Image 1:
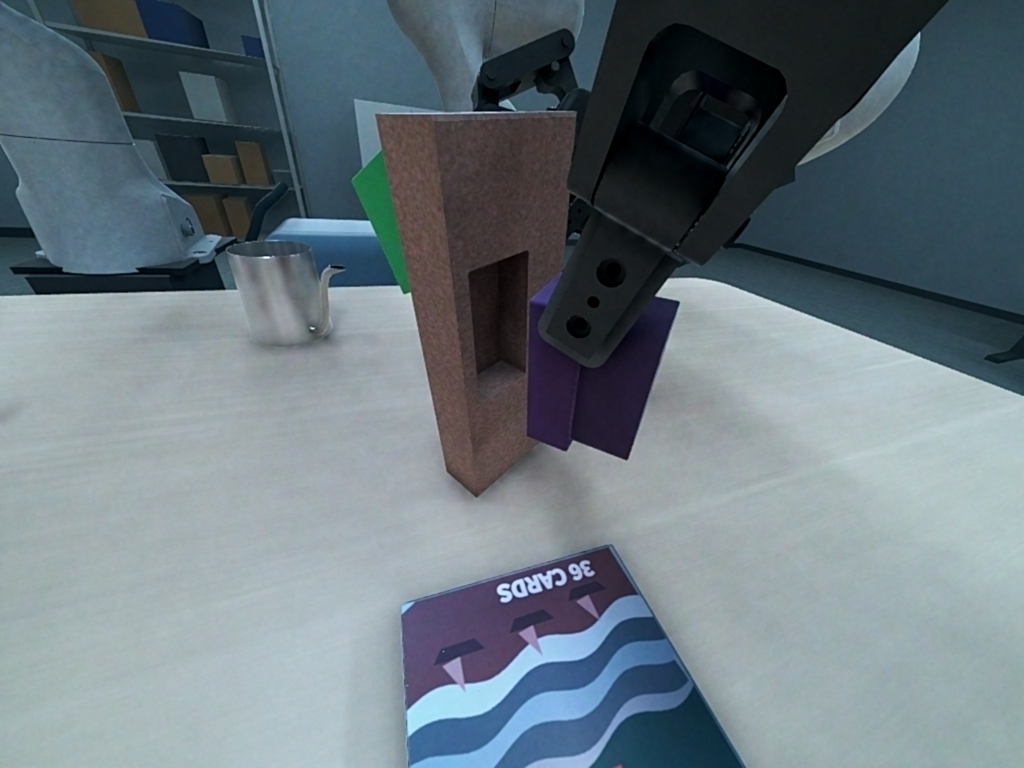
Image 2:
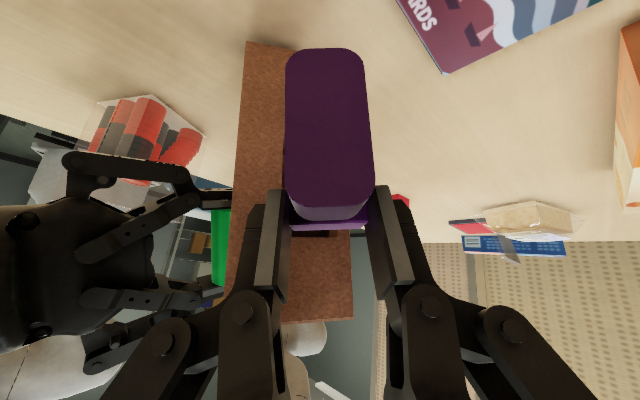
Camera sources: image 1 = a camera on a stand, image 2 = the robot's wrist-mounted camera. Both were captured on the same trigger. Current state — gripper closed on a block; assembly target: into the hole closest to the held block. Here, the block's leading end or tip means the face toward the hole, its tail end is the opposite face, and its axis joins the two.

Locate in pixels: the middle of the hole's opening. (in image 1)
(502, 332)
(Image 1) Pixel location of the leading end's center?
(545, 357)
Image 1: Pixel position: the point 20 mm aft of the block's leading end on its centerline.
(594, 371)
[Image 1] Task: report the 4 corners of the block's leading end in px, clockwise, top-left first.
(528, 300), (567, 265), (555, 393), (526, 437)
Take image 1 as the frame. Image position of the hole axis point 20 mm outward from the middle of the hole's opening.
(538, 349)
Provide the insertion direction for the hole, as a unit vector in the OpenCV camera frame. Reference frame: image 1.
[-0.74, -0.42, 0.53]
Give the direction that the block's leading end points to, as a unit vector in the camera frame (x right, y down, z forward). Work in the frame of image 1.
[-0.88, -0.30, 0.38]
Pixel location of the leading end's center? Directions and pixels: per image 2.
(324, 167)
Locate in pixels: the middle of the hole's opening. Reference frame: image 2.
(309, 184)
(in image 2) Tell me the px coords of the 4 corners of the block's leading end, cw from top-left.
(292, 114), (352, 113), (361, 228), (292, 231)
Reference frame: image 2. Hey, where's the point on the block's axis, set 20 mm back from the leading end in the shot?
(325, 148)
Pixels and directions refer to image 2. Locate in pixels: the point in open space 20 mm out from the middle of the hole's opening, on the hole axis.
(317, 171)
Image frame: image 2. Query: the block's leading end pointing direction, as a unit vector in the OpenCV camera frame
[0.00, 0.27, 0.96]
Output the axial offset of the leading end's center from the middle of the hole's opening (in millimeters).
25.6
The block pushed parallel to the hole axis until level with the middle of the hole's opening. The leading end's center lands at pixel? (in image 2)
(313, 184)
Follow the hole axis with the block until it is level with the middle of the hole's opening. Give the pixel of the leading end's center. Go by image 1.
(498, 334)
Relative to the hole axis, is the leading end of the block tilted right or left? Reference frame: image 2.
Right
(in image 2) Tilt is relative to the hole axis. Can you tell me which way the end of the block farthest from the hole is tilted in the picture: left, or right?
Left
